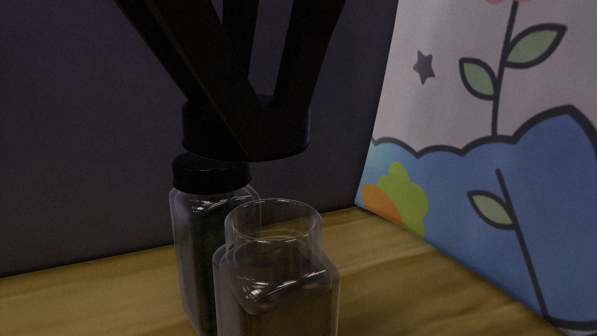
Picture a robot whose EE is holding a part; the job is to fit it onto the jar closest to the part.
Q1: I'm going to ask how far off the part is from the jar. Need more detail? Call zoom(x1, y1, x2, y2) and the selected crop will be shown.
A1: zoom(160, 106, 390, 336)
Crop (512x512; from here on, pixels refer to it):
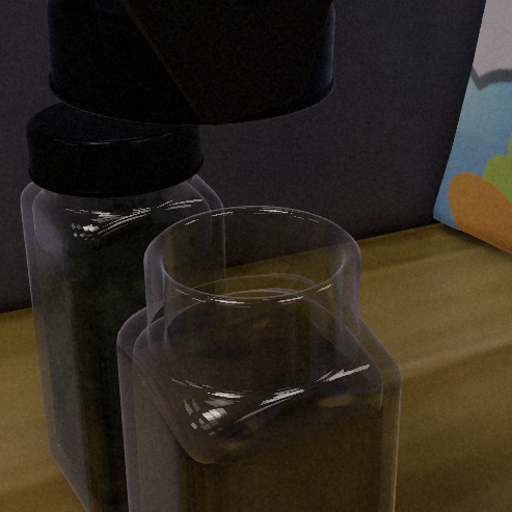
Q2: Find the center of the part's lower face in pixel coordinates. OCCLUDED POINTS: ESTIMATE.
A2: [194, 80]
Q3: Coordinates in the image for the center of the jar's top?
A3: [253, 247]
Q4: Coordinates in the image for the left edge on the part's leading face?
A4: [50, 78]
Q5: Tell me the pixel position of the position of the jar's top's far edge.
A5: [249, 203]
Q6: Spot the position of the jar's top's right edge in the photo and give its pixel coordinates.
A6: [360, 244]
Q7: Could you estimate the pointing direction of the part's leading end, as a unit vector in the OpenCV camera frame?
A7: [-0.04, 0.94, 0.34]
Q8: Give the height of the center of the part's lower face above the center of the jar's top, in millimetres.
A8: 32 mm
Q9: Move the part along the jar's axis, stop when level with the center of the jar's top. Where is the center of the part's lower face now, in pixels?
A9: [201, 261]
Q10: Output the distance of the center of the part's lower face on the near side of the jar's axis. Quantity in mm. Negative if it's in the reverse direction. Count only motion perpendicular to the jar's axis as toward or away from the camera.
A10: 4
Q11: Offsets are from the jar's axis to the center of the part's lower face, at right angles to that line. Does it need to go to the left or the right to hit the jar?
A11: right
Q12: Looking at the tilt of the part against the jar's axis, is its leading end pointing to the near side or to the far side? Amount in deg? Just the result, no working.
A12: far side, 1°
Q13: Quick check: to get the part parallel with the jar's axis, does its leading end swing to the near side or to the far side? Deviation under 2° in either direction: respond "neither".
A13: neither
